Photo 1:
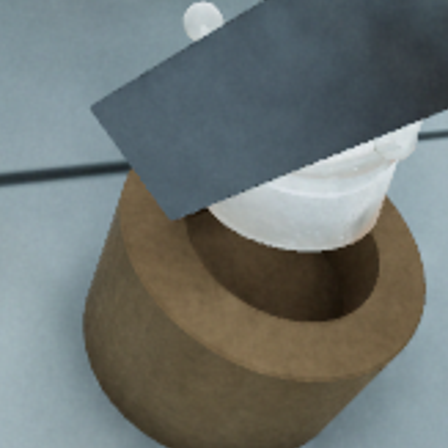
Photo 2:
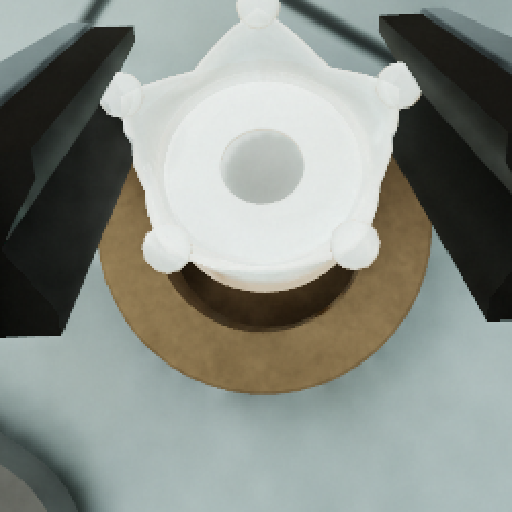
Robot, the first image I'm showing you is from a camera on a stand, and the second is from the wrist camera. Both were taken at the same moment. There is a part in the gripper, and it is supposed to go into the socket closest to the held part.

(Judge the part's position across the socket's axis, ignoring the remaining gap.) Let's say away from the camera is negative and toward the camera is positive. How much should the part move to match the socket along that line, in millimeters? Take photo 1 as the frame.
+1.9 mm

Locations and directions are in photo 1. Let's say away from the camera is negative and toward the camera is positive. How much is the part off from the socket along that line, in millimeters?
-1.9 mm

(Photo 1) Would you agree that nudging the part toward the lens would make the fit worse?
No

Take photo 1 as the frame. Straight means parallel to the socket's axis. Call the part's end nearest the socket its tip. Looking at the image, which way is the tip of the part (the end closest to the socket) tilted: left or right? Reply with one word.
right

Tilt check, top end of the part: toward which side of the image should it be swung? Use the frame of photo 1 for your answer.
Right

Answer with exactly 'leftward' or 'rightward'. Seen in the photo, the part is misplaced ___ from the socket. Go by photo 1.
leftward

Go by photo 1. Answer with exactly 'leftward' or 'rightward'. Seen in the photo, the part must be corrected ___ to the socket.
rightward

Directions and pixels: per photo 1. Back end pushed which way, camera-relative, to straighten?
Toward the camera.

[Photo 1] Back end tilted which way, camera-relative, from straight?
Away from the camera.

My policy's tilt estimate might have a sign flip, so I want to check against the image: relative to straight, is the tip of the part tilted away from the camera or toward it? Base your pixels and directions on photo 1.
The tip is tilted toward the camera.
